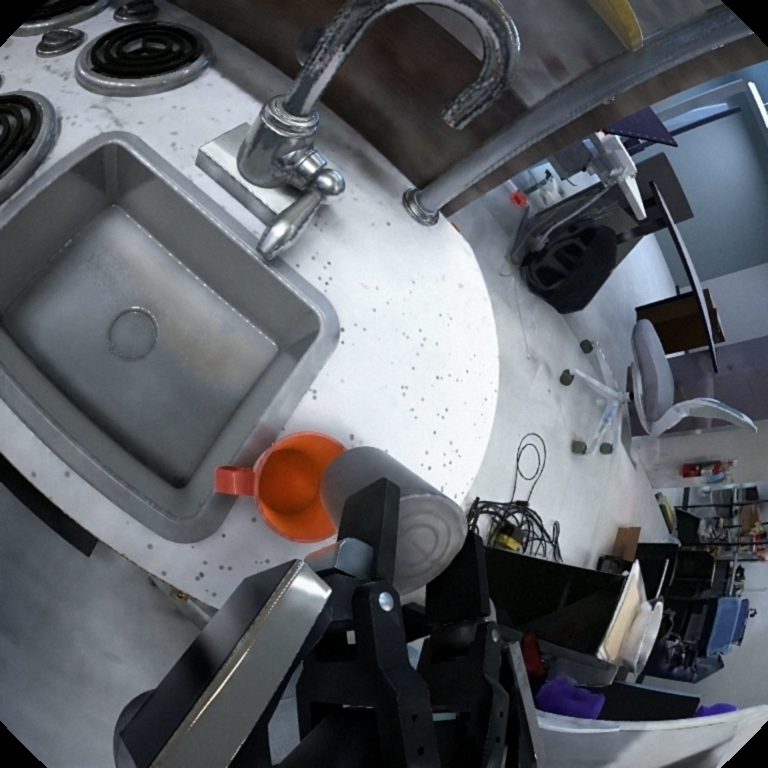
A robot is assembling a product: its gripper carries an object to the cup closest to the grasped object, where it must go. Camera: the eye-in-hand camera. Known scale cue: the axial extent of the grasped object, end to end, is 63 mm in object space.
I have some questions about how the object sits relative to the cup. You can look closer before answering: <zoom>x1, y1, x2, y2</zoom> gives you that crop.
<zoom>180, 310, 560, 690</zoom>
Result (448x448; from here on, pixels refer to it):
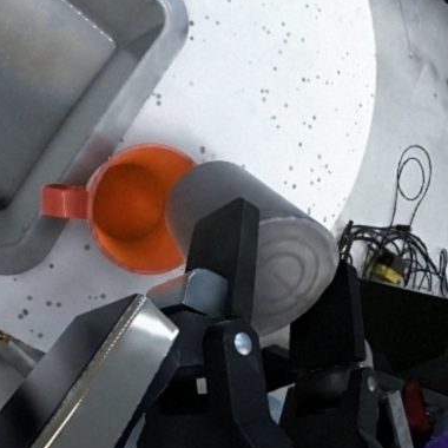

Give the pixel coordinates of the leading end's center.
x=213, y=208

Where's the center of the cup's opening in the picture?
x=154, y=210

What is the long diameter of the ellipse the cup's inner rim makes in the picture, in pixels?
123 px

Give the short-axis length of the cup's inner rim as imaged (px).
115 px

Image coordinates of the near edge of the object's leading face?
x=166, y=195

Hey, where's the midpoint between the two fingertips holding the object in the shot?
x=274, y=242

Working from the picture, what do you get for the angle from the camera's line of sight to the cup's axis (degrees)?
22°

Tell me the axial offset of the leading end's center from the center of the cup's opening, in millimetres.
13.8 mm

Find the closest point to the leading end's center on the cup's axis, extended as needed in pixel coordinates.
x=166, y=213

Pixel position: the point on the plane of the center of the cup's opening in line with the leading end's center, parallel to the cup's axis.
x=198, y=205

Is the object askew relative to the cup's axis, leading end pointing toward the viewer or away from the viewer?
Away

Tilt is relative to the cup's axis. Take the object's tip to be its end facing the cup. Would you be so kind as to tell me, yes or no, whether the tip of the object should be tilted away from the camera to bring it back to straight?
No

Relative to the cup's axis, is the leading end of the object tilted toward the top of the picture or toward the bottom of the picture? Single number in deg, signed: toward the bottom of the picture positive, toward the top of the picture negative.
-18

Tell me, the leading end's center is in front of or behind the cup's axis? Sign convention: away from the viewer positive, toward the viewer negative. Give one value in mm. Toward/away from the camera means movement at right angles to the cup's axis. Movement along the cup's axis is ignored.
20.7

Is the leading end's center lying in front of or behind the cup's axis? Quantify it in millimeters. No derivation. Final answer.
Behind, 20.7 mm

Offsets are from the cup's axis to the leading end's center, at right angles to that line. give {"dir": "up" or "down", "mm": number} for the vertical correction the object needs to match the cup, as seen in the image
{"dir": "down", "mm": 6.5}

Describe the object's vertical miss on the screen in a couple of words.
Too far up

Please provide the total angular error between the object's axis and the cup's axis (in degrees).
19°
